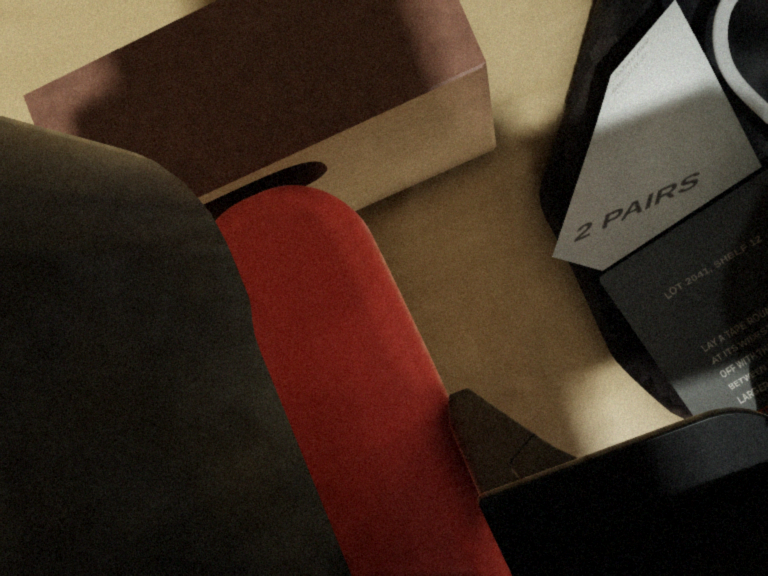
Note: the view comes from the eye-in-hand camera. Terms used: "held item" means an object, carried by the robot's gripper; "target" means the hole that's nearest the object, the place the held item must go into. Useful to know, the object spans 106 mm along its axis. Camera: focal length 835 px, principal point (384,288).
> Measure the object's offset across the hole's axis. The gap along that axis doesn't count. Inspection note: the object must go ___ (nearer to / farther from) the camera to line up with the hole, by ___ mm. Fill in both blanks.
Farther from, 21 mm

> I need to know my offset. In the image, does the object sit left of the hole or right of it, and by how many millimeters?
Right of it, 2 mm

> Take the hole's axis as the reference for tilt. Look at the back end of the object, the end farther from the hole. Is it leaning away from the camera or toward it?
Toward it

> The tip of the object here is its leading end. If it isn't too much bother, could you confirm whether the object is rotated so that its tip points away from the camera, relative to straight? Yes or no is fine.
Yes

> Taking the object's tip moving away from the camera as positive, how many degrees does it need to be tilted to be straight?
-3°

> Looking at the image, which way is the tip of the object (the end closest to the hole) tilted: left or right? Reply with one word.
right

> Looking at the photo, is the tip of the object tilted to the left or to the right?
To the right.
